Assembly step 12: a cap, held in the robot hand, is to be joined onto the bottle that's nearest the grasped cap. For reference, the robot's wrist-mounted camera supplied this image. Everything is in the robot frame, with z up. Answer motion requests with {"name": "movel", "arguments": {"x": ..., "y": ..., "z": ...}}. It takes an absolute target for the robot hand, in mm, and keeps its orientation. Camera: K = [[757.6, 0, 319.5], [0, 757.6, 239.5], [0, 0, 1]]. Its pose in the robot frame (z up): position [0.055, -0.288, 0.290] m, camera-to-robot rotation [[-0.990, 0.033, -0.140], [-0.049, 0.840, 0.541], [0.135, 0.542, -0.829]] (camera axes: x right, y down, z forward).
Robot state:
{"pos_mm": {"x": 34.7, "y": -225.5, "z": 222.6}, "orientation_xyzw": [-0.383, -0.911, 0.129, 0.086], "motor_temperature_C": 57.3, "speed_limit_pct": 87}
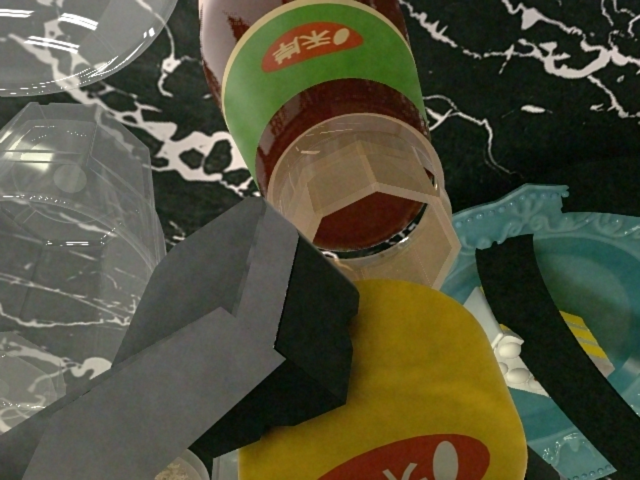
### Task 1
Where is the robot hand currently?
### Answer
{"x": 34.7, "y": -225.5, "z": 222.6}

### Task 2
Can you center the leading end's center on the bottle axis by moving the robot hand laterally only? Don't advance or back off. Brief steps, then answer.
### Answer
Now at {"x": 34.7, "y": -225.5, "z": 222.6}
Move by {"x": -6.2, "y": -1.4, "z": 0.0}
x: 34.7 - 6.2 = 28.5
y: -225.5 - 1.4 = -226.9
z: 222.6 + 0.0 = 222.6
So: {"name": "movel", "arguments": {"x": 28.5, "y": -226.9, "z": 222.6}}

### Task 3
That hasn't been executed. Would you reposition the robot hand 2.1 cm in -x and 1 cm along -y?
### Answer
{"name": "movel", "arguments": {"x": 13.7, "y": -235.5, "z": 222.6}}
